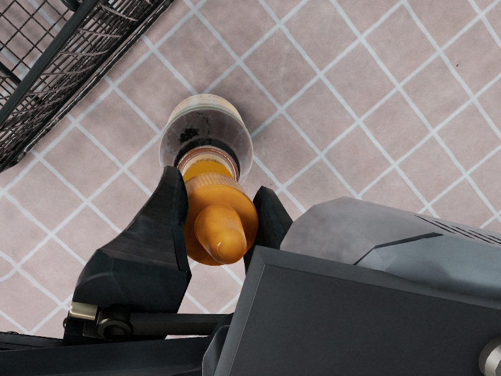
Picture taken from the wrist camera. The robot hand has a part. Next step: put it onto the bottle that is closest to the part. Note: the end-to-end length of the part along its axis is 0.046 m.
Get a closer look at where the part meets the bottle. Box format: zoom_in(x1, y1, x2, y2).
zoom_in(110, 130, 280, 300)
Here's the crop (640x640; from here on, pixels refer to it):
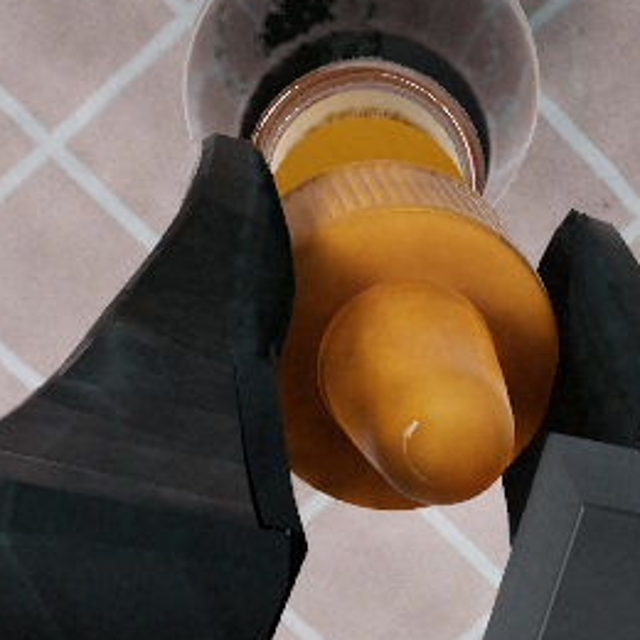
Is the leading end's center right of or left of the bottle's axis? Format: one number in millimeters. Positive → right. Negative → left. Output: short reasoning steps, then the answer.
Leading end at (377, 310), bottle at (367, 217)
Gap along the axis ≈ 39.5 mm
Pushed straight on, it lands at (372, 204)
Its miss has a component of 5.9 px right
Scale that way ≈ 8.18 px/mm
Offset = 5.9 / 8.18 = 0.7 mm
Final answer: +0.7
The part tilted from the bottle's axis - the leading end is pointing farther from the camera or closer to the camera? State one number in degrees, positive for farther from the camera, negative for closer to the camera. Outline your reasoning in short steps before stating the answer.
Leading end at (377, 310)
30 mm back along its center line: (420, 396)
If it were straight, that would be at (383, 423)
The difference has a component of 24.4 px closer to the camera
At about 10.57 px/mm, that's 24.4 / 10.57 = 2.3 mm
Its back end leans asin(2.3 / 30) = 4° that way, so its leading end points farther from the camera
Final answer: +4
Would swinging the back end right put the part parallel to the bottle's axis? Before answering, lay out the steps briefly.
Leading end at (377, 310)
30 mm back along its center line: (420, 396)
If it were straight, that would be at (383, 423)
The difference has a component of 38.6 px right
At about 11.45 px/mm, that's 38.6 / 11.45 = 3.4 mm
Its back end leans asin(3.4 / 30) = 7° that way, so its leading end points left
Final answer: no
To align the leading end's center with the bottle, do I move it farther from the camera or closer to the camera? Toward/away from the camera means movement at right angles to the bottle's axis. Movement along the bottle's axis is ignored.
farther
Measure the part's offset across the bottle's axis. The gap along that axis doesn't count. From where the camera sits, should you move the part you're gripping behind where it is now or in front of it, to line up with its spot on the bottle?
Behind
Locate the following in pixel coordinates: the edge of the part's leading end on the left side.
(221, 322)
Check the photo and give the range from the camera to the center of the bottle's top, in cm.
23.3 cm
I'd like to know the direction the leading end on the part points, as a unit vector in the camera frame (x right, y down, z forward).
[-0.20, -0.20, 0.96]
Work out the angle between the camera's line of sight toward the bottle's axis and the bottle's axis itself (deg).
17
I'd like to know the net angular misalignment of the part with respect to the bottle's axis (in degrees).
8
